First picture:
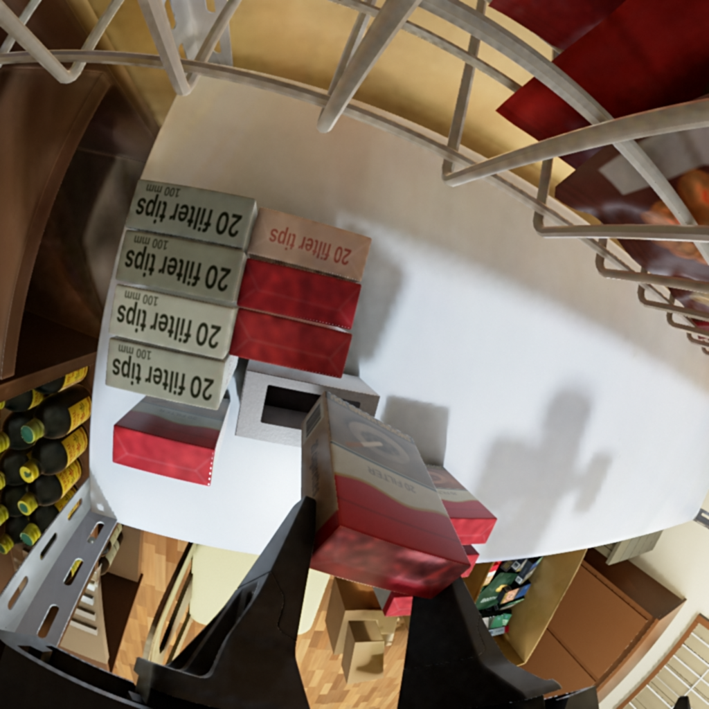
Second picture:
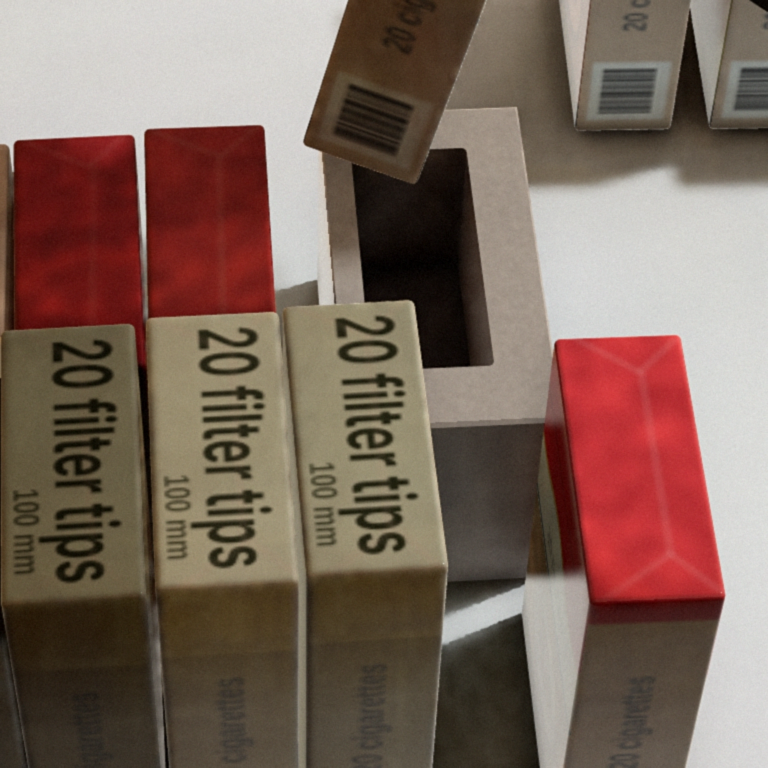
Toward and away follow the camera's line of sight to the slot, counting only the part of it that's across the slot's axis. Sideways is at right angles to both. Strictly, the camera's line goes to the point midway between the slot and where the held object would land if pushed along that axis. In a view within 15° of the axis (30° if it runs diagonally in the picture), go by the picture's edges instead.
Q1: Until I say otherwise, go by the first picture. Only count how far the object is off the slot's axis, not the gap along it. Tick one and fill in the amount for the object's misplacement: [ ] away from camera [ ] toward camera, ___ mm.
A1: Away from camera, 9.2 mm
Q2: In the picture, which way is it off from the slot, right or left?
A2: right
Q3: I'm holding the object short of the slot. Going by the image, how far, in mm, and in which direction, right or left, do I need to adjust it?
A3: 18.4 mm, left
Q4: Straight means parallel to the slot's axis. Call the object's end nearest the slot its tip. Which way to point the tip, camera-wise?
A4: Away from the camera.
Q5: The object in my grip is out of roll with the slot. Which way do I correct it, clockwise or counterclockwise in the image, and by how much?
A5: Counterclockwise, by 18°.
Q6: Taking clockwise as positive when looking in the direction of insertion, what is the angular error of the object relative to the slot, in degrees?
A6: 18°
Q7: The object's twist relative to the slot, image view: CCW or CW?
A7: CW
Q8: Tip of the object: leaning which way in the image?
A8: Right
